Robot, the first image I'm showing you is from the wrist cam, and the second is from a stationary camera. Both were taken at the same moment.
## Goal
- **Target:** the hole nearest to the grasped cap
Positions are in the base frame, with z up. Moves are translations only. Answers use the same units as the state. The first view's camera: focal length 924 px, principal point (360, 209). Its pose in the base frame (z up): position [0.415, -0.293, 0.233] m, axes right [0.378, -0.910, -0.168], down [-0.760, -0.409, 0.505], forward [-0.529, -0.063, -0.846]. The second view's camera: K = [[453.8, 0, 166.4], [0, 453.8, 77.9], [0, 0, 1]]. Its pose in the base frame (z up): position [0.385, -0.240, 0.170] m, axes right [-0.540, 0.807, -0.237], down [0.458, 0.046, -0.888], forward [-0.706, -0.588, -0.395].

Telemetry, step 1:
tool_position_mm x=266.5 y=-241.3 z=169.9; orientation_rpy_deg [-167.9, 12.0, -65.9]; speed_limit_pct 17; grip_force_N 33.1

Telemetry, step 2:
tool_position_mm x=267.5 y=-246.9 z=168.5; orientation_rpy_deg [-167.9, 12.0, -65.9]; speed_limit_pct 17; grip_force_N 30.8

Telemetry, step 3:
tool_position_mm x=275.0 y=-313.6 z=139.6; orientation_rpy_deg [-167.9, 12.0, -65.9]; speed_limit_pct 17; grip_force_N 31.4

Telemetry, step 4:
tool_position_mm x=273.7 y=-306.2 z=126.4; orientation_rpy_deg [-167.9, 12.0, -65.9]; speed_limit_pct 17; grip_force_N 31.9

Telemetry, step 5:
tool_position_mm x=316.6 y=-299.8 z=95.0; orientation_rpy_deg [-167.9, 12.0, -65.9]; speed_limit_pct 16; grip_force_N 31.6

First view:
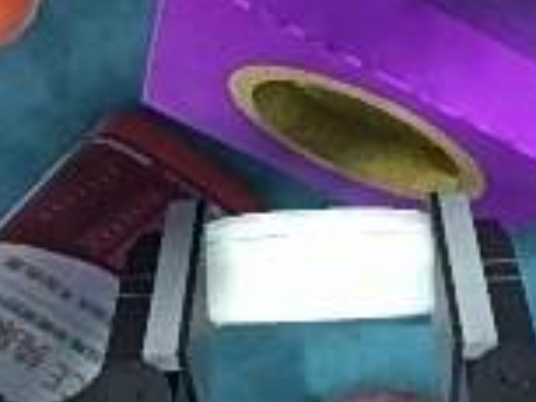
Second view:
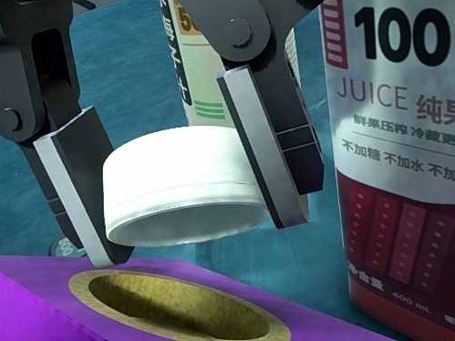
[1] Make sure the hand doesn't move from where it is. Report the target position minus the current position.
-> x=0.0 y=0.0 z=0.0
